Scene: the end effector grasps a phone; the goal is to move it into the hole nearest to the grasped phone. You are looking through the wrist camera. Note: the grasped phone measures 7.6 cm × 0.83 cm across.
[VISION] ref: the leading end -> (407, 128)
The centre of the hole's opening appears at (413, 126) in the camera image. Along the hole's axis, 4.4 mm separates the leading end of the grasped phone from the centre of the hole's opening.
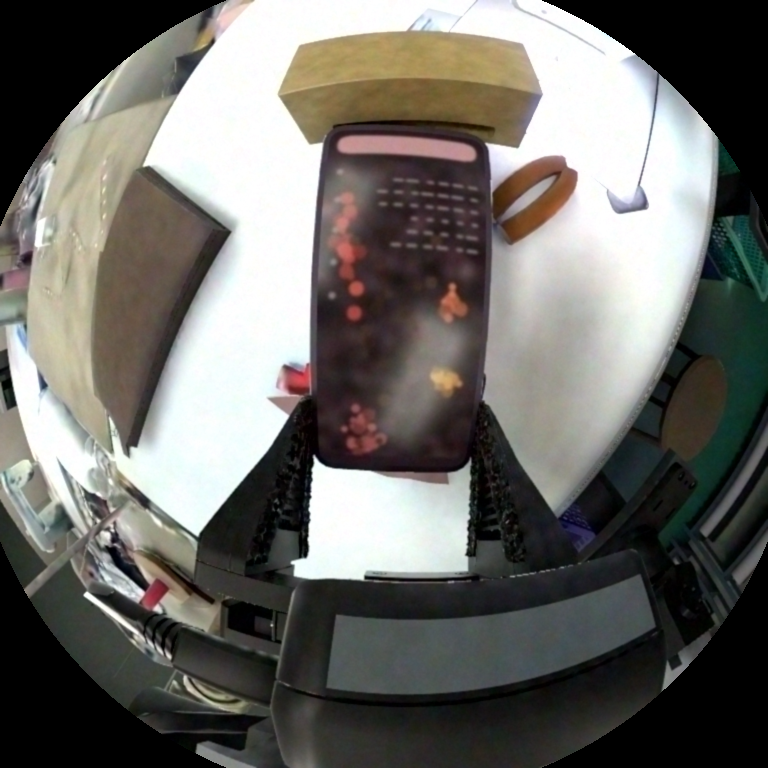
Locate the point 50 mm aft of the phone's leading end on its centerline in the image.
(404, 220)
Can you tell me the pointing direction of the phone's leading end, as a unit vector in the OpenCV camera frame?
[0.04, -0.97, -0.25]
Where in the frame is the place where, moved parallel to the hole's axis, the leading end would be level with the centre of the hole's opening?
(407, 122)
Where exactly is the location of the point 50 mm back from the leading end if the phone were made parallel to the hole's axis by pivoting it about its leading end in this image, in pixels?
(403, 215)
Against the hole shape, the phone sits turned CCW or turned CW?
CW
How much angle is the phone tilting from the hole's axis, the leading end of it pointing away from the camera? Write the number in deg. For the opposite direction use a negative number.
-7
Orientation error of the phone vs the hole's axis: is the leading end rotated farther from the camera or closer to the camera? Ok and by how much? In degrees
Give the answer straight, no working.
Closer, 7°
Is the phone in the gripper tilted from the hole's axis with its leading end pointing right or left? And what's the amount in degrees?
Left, 1°
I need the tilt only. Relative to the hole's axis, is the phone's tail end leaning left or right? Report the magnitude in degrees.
Right, 1°
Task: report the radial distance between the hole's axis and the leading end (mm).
3.7 mm
